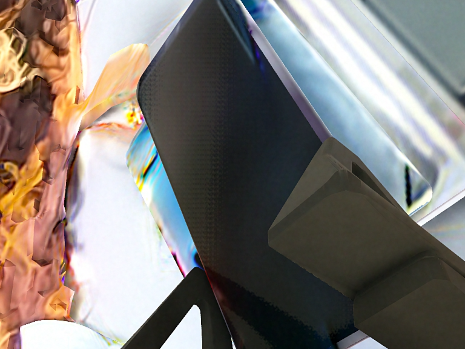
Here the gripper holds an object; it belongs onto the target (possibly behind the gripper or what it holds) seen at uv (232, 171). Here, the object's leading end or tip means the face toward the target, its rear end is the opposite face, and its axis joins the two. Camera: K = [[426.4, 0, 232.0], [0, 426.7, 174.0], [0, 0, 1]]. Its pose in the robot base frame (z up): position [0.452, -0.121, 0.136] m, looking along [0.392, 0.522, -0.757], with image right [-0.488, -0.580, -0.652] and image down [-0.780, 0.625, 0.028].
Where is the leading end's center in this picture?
(243, 160)

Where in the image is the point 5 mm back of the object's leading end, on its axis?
(235, 158)

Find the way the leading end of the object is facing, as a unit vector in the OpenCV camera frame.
[0.69, 0.10, 0.71]

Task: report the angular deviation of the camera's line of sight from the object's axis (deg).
43

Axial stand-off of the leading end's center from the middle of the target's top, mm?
23.9 mm

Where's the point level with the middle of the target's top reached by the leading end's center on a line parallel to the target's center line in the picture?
(273, 160)

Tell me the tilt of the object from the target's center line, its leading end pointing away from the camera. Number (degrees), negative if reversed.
-3

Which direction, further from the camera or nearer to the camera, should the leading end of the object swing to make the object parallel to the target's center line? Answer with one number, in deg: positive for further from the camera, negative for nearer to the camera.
3

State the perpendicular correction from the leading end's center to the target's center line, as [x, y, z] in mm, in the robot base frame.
[12.7, 24.3, 0.0]

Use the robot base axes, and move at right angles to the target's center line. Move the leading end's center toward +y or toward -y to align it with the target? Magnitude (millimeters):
24.3 mm +y

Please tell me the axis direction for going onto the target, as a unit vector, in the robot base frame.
[0.00, 0.00, -1.00]

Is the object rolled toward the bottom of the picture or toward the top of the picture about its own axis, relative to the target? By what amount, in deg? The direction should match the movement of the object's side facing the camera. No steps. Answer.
1° down

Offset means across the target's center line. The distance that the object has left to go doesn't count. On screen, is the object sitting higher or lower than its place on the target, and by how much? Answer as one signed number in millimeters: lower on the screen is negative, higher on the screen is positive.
+5.2 mm

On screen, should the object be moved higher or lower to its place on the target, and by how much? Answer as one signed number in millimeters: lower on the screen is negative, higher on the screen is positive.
-5.2 mm

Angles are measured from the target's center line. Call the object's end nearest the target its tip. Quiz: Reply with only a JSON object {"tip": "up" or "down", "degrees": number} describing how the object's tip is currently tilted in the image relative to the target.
{"tip": "down", "degrees": 8}

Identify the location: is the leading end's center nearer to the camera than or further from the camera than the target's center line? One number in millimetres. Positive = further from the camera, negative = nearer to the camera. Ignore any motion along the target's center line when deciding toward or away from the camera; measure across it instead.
-26.9

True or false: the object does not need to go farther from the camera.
False

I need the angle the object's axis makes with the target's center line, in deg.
8
